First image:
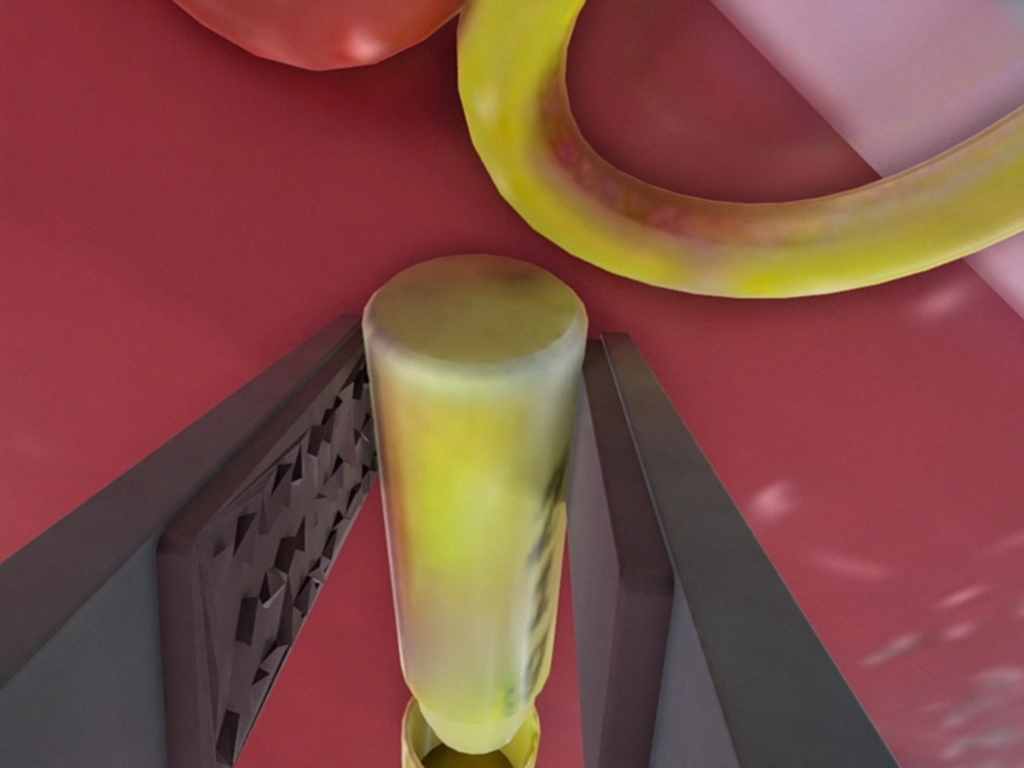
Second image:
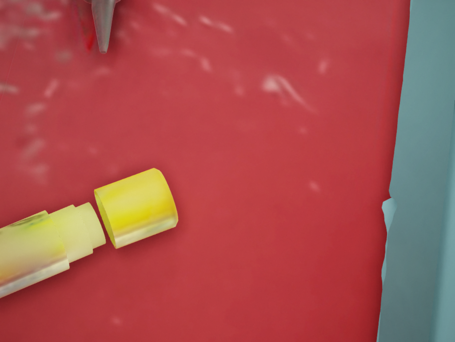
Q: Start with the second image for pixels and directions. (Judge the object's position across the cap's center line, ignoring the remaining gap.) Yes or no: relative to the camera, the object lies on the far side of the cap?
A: Yes
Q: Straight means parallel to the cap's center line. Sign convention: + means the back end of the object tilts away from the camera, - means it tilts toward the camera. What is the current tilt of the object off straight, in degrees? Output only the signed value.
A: -2
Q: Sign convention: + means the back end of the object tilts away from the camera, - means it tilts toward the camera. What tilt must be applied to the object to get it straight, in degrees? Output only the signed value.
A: +2
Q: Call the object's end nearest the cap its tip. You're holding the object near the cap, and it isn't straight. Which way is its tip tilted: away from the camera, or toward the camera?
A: away
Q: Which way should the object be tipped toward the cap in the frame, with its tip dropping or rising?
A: dropping
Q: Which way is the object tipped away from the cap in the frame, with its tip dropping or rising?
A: rising
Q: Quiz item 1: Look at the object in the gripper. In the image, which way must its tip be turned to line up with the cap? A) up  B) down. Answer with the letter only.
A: B
